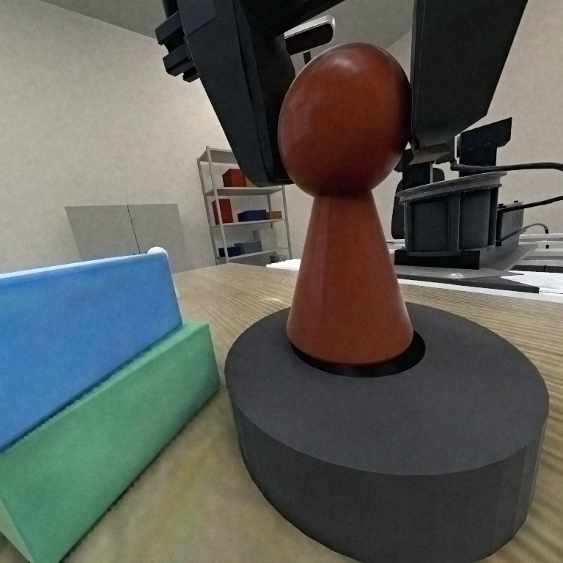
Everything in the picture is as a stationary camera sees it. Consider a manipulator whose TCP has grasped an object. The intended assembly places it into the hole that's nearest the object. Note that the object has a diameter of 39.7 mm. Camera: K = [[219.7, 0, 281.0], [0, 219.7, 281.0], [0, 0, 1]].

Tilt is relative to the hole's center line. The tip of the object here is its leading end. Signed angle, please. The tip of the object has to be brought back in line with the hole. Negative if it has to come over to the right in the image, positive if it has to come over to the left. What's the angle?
-2°
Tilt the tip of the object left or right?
Right
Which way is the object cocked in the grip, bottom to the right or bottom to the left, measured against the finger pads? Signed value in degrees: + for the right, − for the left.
0
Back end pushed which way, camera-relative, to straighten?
Away from the camera.
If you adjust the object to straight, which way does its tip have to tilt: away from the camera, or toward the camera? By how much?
Toward the camera, 6 degrees
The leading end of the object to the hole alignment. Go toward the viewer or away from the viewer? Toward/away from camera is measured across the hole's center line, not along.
away
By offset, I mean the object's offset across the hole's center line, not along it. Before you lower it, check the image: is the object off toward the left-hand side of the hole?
Yes
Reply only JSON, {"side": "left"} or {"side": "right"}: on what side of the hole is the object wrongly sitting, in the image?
{"side": "left"}
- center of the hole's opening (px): [352, 337]
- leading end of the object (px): [345, 327]
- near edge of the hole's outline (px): [355, 377]
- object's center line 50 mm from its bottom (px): [341, 163]
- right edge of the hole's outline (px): [422, 338]
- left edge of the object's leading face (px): [288, 325]
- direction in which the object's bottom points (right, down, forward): [0.12, 0.94, 0.33]
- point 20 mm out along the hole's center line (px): [349, 281]
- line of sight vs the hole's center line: 62°
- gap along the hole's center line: 4.2 mm
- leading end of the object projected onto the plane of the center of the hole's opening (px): [345, 338]
